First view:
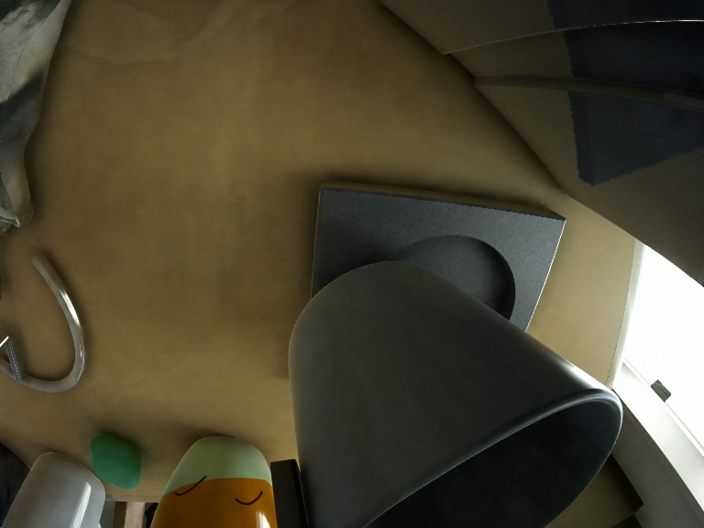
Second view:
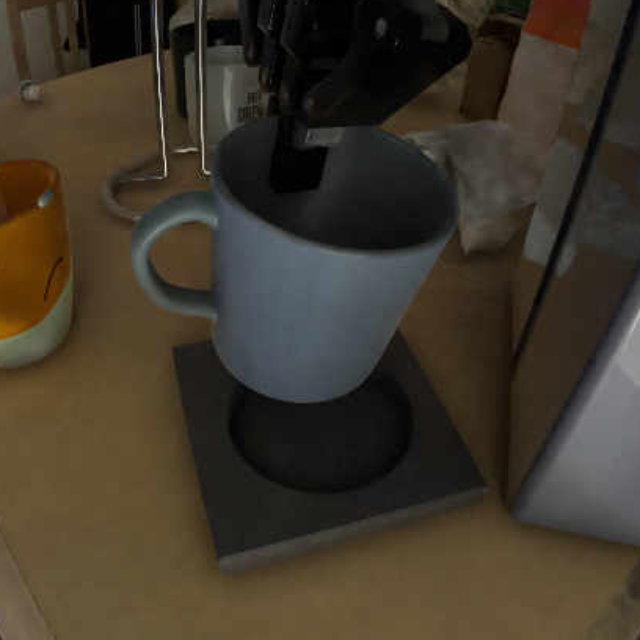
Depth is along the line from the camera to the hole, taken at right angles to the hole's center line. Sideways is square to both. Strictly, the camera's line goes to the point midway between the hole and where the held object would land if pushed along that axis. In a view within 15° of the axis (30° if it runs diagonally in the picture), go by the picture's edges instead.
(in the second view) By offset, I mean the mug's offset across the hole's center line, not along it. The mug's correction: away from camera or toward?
Toward the camera.
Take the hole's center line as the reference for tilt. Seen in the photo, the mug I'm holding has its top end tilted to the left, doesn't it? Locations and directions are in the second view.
No
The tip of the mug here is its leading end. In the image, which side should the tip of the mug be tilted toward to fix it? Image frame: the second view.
Right
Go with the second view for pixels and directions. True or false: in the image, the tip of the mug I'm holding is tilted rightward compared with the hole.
False
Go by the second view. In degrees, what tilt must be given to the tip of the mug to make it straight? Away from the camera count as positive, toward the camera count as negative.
-6°
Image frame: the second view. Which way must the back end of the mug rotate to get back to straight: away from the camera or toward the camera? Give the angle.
Away from the camera, 6°
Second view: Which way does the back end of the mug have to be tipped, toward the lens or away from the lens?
Away from the lens
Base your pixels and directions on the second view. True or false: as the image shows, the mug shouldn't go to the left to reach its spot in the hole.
True
